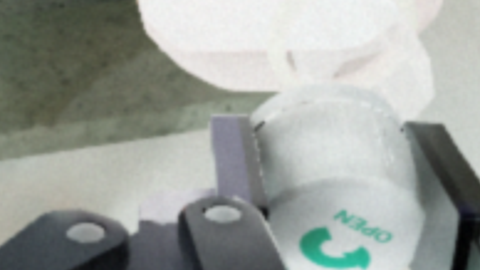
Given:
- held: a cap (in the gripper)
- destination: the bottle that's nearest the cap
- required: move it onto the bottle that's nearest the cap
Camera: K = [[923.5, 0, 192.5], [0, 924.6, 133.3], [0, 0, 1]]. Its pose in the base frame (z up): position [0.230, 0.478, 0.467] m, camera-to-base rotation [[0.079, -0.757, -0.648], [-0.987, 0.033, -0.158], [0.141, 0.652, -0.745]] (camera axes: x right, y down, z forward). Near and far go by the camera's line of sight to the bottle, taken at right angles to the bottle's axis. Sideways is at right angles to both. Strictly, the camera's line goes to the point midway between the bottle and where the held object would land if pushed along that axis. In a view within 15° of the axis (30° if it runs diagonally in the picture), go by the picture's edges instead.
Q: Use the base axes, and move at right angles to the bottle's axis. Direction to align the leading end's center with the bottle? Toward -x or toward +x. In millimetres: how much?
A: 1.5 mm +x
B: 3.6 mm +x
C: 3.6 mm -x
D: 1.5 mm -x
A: B
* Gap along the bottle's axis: 9.6 mm
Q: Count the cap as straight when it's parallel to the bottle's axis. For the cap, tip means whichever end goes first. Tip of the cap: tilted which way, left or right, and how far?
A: 8° to the right
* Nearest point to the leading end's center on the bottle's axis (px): [388, 128]
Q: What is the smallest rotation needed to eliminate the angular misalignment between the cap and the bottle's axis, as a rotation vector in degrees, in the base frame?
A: [8, 2, 0]
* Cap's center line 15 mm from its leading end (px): [328, 204]
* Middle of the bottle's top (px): [373, 96]
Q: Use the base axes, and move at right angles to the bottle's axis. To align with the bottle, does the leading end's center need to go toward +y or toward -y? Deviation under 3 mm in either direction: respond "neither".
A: -y
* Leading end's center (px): [319, 145]
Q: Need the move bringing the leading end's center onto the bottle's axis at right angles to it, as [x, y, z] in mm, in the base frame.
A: [3.6, -12.6, 0.0]
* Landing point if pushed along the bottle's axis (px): [307, 112]
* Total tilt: 8°
